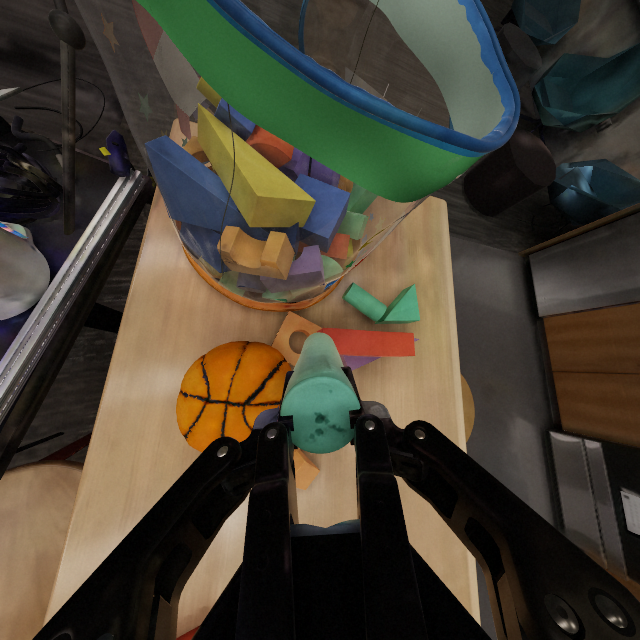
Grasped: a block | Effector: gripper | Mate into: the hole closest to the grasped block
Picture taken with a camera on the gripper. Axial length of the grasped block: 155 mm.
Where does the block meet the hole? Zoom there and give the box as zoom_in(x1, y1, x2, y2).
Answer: zoom_in(270, 260, 420, 410)
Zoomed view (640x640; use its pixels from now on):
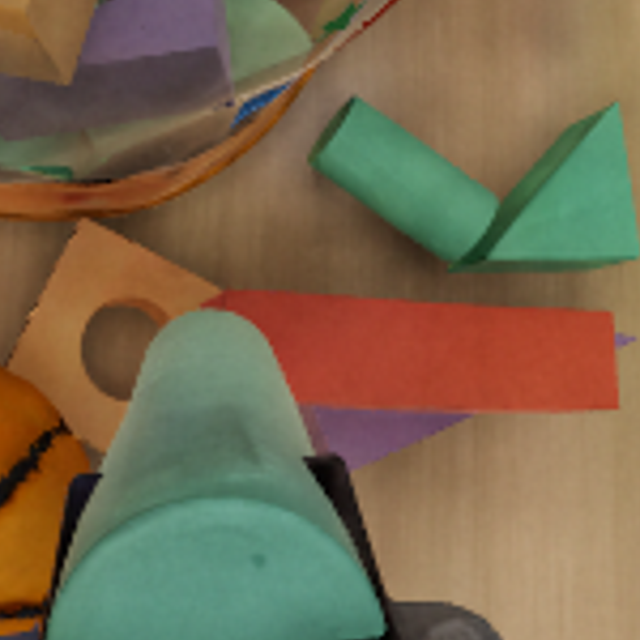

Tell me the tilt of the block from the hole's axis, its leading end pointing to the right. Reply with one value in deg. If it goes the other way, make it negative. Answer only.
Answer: +15

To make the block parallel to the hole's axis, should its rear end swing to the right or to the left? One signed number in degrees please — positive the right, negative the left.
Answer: +15

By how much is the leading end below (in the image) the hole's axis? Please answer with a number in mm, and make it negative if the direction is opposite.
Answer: +16

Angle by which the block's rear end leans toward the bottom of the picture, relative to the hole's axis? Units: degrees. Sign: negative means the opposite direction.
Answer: +15

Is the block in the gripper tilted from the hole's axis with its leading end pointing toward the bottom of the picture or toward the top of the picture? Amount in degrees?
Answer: Up, 15°

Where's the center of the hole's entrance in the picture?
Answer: [131, 348]

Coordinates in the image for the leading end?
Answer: [210, 375]

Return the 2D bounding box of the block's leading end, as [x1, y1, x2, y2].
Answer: [143, 308, 277, 441]

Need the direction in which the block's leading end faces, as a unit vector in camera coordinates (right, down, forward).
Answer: [0.00, -0.07, 1.00]

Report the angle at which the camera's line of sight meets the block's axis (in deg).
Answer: 11°

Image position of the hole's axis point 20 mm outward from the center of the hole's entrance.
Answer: [141, 342]

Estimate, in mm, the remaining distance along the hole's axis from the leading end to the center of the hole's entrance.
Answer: Hard to tell when looking along the axis: probably 76 to 111 mm. A look from the side would settle it.

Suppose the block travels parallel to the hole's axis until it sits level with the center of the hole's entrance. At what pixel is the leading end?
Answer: [142, 392]
